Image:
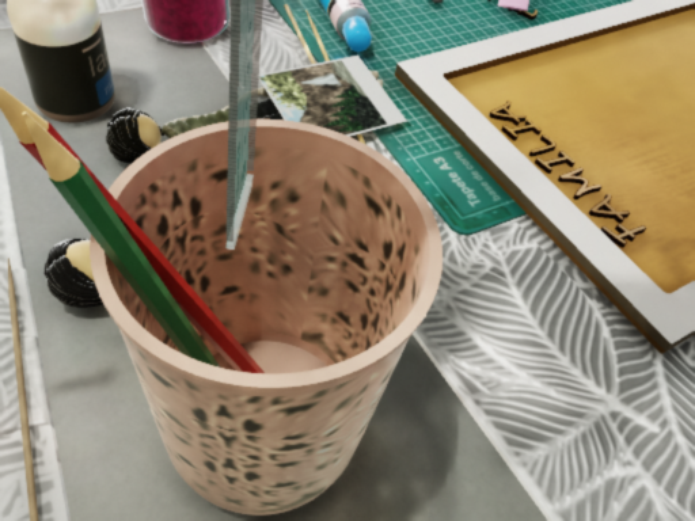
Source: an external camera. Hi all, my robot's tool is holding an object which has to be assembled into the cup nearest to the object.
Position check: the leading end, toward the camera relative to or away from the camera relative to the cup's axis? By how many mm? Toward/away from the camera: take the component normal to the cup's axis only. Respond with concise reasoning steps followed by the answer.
Leading end at (240, 216), cup at (272, 231)
Gap along the axis ≈ 2.1 mm
Pushed straight in, it lands at (240, 221)
Its miss has a component of 9.4 px away from the camera
Scale that way ≈ 2.78 px/mm
Offset = 9.4 / 2.78 = 3.4 mm
Answer: away, 3.4 mm
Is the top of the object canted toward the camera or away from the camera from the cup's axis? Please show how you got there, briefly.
Leading end at (240, 216)
50 mm back along its center line: (247, 41)
If it were straight, that would be at (238, 54)
The difference has a component of 15.4 px away from the camera
At about 2.75 px/mm, that's 15.4 / 2.75 = 5.6 mm
Its top leans asin(5.6 / 50) = 6° that way, so its leading end points toward the camera
Answer: away
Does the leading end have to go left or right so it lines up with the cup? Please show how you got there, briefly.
Leading end at (240, 216), cup at (272, 231)
Gap along the axis ≈ 2.1 mm
Pushed straight in, it lands at (240, 221)
Its miss has a component of 32.7 px left
Scale that way ≈ 3.75 px/mm
Offset = 32.7 / 3.75 = 8.7 mm
Answer: right
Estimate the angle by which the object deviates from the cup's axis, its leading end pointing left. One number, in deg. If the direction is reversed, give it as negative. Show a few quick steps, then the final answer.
Leading end at (240, 216)
50 mm back along its center line: (247, 41)
If it were straight, that would be at (238, 54)
The difference has a component of 7.7 px right
At about 4.8 px/mm, that's 7.7 / 4.8 = 1.6 mm
Its top leans asin(1.6 / 50) = 2° that way, so its leading end points left
Answer: 2
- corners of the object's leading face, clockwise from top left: (246, 183), (252, 184), (233, 253), (226, 252)
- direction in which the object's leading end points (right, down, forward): [-0.14, 0.70, 0.70]
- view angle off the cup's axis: 41 degrees
